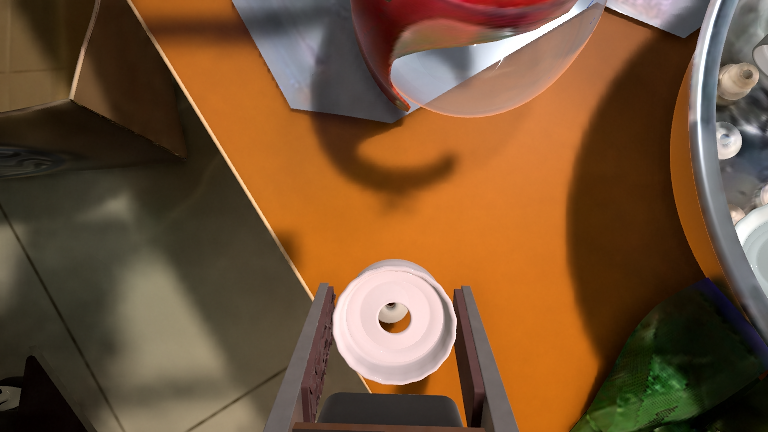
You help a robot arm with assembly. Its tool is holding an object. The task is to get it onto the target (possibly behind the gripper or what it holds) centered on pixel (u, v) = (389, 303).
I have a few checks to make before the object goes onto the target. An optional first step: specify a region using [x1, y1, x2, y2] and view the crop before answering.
[310, 210, 480, 380]
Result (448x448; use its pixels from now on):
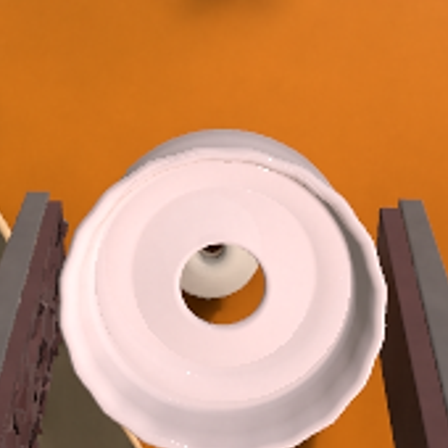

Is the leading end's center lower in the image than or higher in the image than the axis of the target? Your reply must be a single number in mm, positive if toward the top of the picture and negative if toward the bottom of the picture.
-0.4

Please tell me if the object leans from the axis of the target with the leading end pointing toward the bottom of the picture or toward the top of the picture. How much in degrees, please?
13° up

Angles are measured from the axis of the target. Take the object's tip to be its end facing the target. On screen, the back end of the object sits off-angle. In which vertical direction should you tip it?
Up
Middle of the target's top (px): (210,246)
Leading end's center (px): (223,253)
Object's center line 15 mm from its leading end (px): (222,287)
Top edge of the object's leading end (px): (222,128)
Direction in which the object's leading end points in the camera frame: [0.04, -0.14, 0.99]
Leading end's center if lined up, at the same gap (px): (209,250)
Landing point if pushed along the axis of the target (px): (223,249)
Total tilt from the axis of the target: 13°
